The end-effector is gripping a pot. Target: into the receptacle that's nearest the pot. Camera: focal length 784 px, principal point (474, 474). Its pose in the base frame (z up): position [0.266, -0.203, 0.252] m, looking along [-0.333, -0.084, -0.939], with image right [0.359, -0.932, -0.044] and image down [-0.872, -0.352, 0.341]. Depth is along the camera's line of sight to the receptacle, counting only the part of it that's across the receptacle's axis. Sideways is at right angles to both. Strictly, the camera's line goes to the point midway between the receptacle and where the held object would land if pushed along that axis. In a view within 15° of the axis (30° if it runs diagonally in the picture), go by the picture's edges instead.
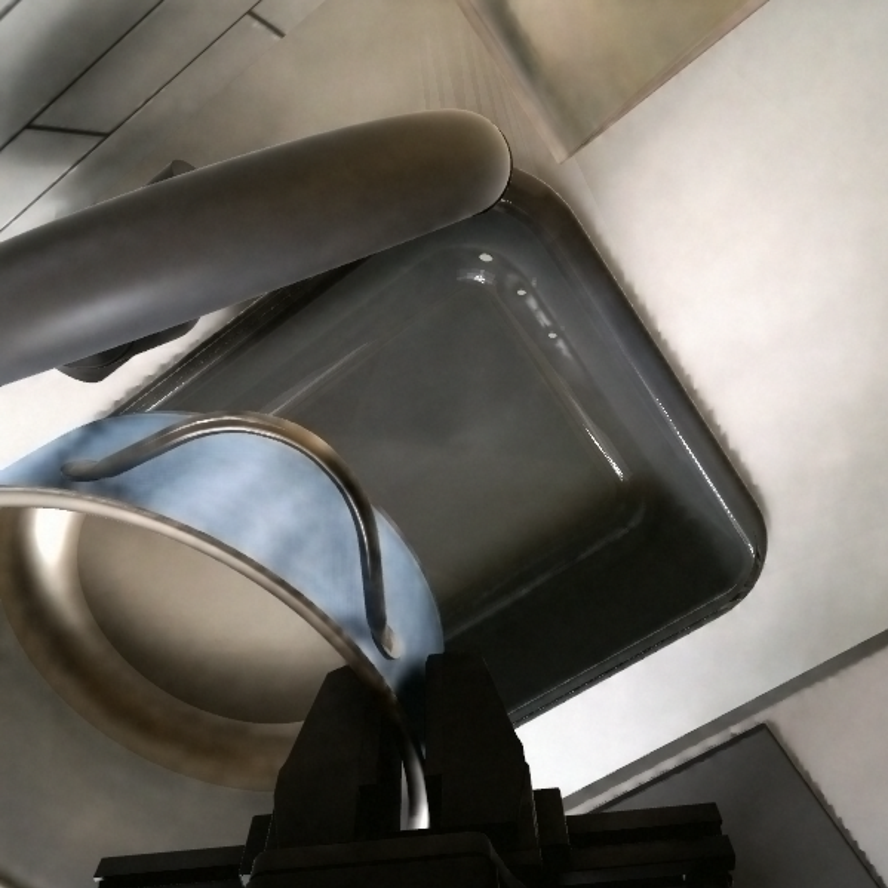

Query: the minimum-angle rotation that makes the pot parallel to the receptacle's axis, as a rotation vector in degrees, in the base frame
[3, 9, 0]

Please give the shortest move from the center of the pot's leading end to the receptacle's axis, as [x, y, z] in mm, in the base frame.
[-17.1, -26.7, 0.0]

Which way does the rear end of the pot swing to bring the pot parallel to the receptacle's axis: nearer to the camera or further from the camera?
nearer

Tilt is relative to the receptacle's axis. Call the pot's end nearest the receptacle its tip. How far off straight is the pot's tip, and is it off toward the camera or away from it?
9.6°, toward the camera

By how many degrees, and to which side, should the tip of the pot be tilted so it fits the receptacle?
1.6° to the left

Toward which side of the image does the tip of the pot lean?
Right

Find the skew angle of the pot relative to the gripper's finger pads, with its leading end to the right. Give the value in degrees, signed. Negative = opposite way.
10.8

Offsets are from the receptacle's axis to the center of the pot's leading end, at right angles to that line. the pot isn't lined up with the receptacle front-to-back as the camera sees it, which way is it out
forward, toward the camera

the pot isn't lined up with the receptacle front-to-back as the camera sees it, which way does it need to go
back, away from the camera

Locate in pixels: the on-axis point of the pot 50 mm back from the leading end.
(124, 758)

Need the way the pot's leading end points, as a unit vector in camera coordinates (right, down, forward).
[0.15, -0.46, 0.88]

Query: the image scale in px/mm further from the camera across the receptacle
2.6

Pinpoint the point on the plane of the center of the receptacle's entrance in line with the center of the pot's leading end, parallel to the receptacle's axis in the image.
(307, 491)

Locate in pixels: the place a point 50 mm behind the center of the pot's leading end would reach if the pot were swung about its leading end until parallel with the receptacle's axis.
(144, 732)

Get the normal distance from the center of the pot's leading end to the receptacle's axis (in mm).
31.7 mm

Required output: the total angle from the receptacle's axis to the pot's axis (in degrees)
9.8°
